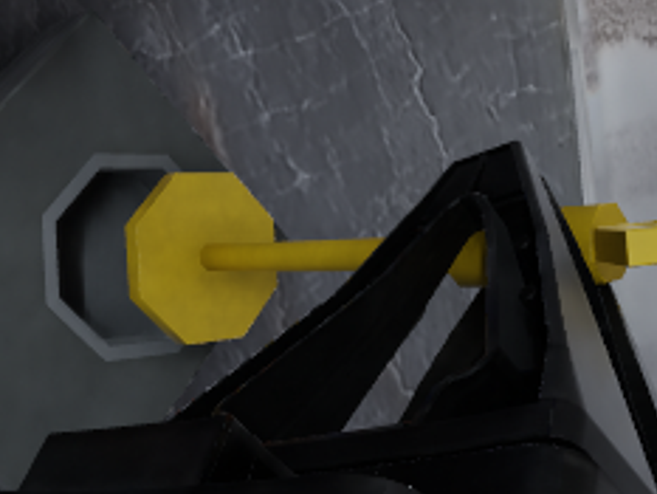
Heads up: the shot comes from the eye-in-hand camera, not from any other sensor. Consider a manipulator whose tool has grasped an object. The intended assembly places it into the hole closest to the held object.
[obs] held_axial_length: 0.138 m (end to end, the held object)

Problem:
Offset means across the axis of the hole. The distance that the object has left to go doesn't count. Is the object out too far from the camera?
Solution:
Yes
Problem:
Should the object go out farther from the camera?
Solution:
No
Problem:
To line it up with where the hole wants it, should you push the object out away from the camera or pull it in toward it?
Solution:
Pull in
